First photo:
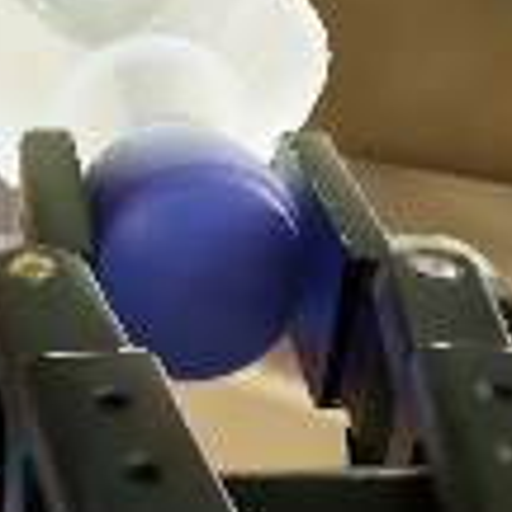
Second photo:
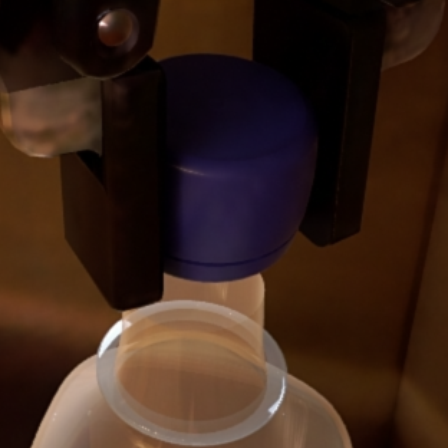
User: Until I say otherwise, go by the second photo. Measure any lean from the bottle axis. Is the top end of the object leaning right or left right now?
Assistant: Right
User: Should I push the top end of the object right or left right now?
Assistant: Left
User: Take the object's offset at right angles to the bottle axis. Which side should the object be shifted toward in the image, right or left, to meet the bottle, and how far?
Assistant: Left, 0.7 mm
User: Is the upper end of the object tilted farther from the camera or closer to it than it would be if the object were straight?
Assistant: closer
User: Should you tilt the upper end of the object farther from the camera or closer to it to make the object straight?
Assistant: farther
